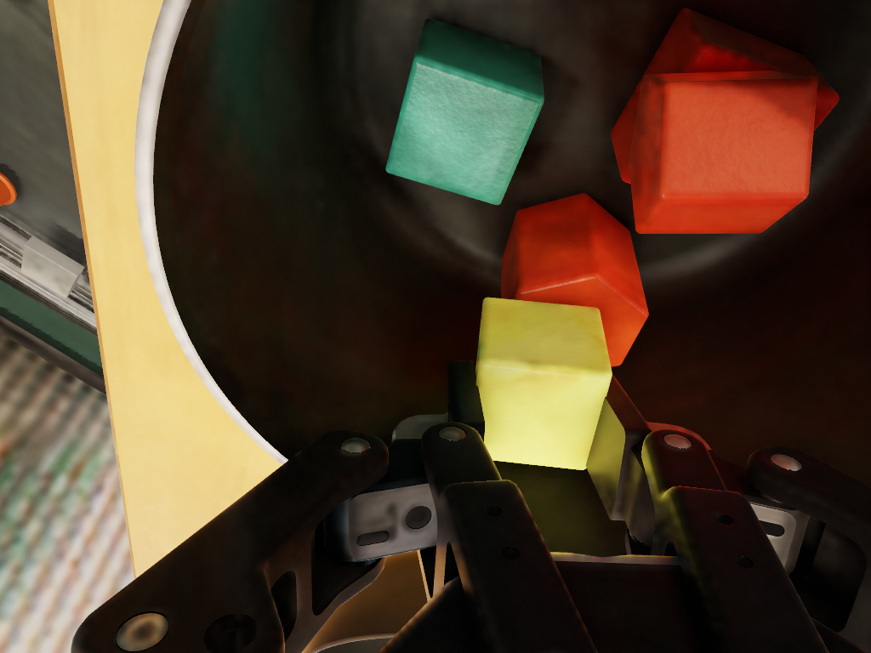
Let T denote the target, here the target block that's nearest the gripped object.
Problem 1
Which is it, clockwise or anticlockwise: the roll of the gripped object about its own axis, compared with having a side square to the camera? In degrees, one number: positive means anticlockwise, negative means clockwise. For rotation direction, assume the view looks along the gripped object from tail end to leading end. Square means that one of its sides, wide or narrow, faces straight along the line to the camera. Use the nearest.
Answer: -10

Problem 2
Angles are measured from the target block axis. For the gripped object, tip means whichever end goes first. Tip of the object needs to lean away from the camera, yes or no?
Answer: No

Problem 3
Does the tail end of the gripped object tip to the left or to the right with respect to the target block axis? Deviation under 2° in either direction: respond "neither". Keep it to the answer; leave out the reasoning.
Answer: neither

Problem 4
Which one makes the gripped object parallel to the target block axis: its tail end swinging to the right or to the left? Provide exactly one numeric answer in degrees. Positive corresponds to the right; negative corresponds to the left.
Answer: -1

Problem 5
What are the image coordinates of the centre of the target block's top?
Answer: [572, 331]

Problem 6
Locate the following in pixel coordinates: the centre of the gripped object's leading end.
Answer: [532, 349]

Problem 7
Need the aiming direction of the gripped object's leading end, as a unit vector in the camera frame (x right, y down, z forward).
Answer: [0.10, -0.58, 0.81]

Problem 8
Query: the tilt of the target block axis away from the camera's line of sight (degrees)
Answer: 45°

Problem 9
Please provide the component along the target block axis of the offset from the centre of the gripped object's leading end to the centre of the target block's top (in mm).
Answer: 7 mm

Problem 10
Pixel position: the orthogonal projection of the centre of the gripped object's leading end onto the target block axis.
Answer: [574, 348]

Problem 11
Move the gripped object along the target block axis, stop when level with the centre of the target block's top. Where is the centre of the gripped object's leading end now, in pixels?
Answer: [532, 332]

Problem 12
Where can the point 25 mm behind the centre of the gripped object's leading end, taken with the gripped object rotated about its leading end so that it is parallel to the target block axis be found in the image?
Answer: [535, 422]
